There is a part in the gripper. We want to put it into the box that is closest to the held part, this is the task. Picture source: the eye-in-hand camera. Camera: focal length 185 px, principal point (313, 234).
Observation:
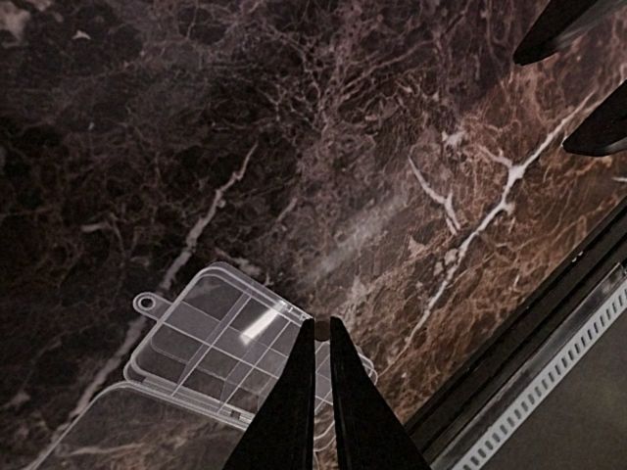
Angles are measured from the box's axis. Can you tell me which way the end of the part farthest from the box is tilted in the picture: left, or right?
Left
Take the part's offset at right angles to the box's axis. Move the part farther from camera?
Yes
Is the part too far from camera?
No
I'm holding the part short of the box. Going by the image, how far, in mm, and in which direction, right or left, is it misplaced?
20 mm, right
